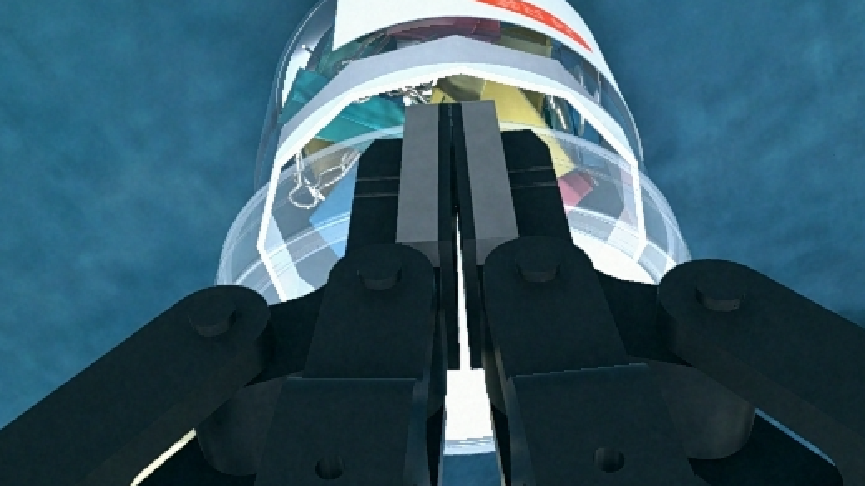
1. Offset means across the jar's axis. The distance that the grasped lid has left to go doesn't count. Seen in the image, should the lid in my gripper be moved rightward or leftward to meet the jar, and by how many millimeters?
Rightward, 1.6 mm
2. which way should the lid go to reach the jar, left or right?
right
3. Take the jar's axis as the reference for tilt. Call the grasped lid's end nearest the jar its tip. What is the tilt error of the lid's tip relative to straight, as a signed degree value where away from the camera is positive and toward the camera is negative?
-14.1°
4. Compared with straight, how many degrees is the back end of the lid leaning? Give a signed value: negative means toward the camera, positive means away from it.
+14.1°
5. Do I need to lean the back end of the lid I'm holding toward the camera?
Yes.
